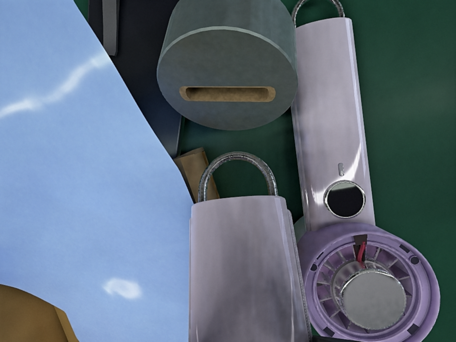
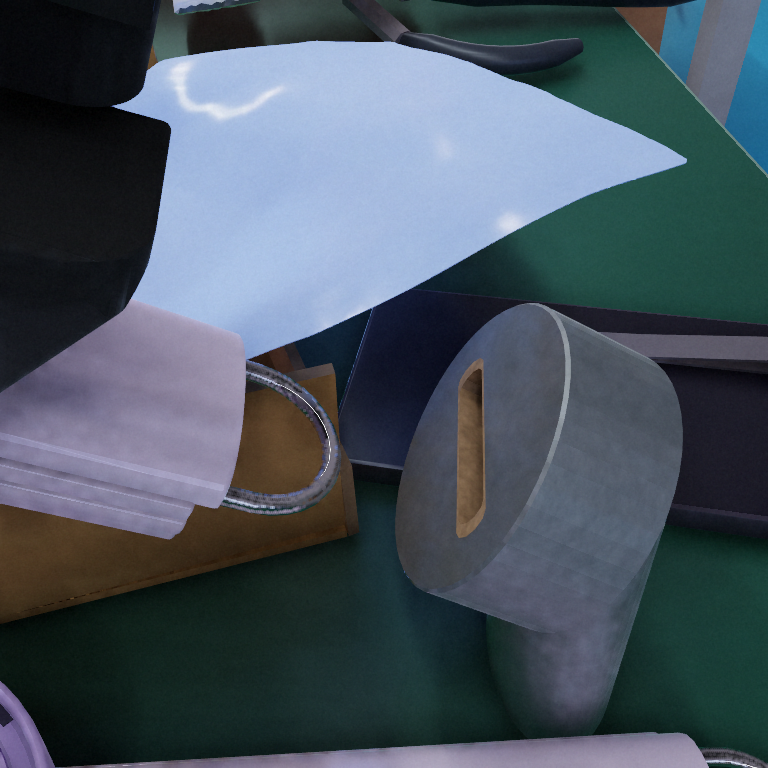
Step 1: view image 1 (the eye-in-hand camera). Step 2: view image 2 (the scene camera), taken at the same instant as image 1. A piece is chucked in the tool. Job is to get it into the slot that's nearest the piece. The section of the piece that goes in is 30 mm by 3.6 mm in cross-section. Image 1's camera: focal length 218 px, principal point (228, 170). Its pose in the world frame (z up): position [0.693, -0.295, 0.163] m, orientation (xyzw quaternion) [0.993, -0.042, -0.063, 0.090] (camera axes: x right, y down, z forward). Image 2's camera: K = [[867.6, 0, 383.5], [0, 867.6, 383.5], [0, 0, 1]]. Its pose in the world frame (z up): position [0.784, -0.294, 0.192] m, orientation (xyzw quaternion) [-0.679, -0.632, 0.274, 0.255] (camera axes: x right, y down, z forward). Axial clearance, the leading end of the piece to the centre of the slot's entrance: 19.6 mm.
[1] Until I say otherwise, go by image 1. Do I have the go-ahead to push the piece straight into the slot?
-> No. Swing the piece's tail end 8° left, pivoting on its leading end. Move the piece 5.2 mm left and 12.8 mm toward the camera. Then slide it straight in.
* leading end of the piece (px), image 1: (233, 152)
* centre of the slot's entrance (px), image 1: (226, 94)
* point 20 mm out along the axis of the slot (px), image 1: (222, 136)
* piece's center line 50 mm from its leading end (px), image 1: (244, 281)
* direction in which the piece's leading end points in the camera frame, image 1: [-0.06, -0.92, 0.39]
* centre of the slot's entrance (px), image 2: (470, 441)
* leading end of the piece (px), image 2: (340, 457)
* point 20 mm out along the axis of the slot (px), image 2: (374, 400)
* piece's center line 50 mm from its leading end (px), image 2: (60, 380)
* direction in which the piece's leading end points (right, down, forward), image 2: [0.86, 0.28, 0.42]
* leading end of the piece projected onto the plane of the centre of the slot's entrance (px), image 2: (431, 493)
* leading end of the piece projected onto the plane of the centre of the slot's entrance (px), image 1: (236, 114)
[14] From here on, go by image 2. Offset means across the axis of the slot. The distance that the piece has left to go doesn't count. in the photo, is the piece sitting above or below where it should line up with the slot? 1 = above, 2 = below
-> 2
